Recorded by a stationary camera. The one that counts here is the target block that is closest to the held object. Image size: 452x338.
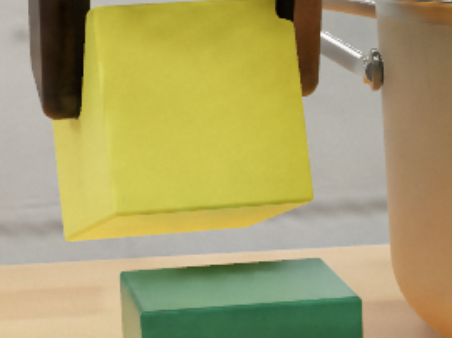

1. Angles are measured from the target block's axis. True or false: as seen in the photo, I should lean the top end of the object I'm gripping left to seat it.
False

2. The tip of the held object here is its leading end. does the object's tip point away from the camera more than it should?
no

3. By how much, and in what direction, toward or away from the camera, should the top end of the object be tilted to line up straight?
16° toward the camera

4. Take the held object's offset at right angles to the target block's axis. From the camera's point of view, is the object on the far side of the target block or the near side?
The far side

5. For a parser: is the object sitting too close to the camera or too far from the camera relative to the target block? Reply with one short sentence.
It is too far from the camera.

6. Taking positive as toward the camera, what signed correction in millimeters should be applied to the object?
+16.4 mm

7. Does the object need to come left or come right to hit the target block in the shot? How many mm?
Right, 6.5 mm

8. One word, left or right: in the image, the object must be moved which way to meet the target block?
right
